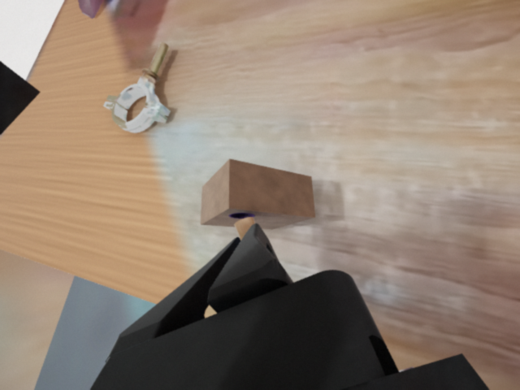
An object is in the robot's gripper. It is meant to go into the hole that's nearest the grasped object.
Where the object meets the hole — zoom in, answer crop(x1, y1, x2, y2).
crop(190, 170, 290, 270)
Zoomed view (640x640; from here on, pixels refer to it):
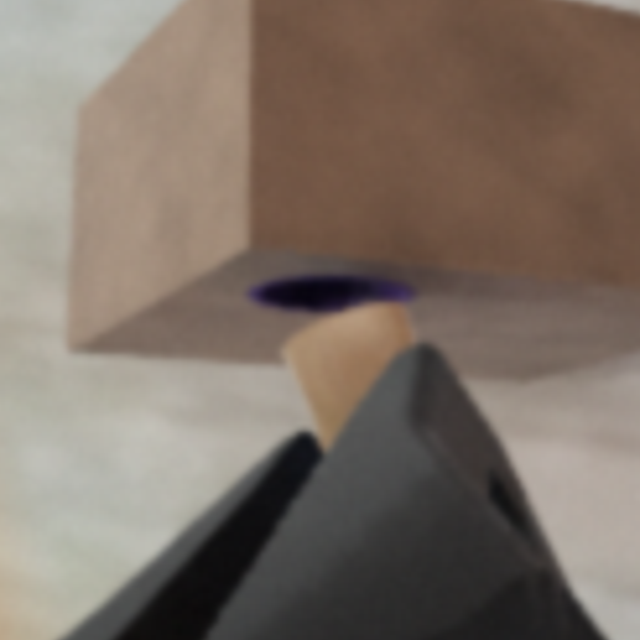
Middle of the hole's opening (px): [332, 294]
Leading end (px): [344, 328]
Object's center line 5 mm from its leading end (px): [362, 378]
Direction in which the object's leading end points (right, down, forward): [-0.36, -0.88, 0.32]
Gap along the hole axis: 4.9 mm
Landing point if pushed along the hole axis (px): [344, 276]

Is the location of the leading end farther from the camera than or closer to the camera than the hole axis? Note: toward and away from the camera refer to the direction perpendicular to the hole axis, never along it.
Closer

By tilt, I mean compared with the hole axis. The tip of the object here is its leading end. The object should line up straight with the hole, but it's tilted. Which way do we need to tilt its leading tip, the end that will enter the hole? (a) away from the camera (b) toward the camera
b

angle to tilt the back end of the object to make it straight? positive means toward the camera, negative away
-4°

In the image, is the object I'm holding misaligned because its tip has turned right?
No

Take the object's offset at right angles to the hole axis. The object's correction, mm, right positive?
-1.2 mm

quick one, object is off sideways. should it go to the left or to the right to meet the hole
to the left
